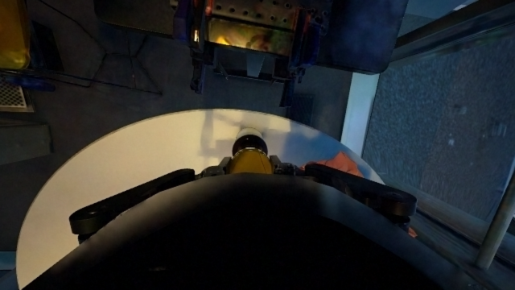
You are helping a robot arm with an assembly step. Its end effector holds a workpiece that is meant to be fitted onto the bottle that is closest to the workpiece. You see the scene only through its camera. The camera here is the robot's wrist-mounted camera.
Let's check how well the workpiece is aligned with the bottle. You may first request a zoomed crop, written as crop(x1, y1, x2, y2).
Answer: crop(200, 110, 300, 210)
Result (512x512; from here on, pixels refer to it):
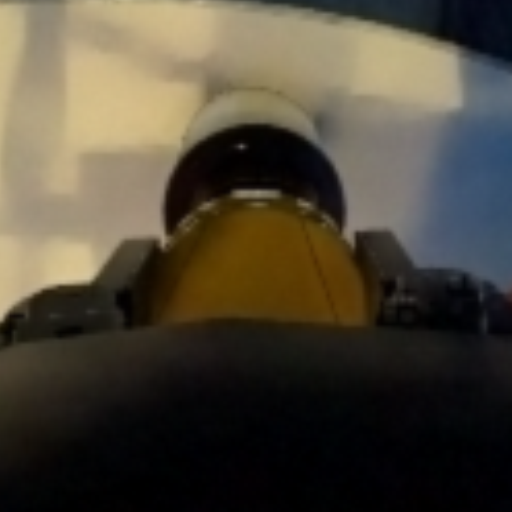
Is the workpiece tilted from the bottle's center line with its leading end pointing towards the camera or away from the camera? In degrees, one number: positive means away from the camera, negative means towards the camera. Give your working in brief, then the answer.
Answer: If it were straight, the workpiece would be seen about 22° from end-on
It's seen about 17° from end-on
Its tail end leans 22 - 17 = 5° towards the camera, so its leading end points away from the camera
Final answer: 5
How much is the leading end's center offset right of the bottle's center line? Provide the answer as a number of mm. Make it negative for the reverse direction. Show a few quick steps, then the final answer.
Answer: Leading end at [257, 289], bottle at [257, 246]
Gap along the axis ≈ 34.0 mm
Pushed straight on, it lands at [254, 235]
Its miss has a component of 2.5 px left
Scale that way ≈ 4.22 px/mm
Offset = 2.5 / 4.22 = 0.6 mm
Final answer: -0.6
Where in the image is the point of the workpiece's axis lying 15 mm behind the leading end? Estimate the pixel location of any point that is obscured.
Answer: [258, 314]
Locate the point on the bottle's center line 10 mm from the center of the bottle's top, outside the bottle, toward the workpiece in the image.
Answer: [258, 261]
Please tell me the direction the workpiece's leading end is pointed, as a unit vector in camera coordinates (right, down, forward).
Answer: [-0.06, -0.16, 0.99]
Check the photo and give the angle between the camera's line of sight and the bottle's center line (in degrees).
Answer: 19°
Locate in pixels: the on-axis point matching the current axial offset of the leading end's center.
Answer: [260, 302]
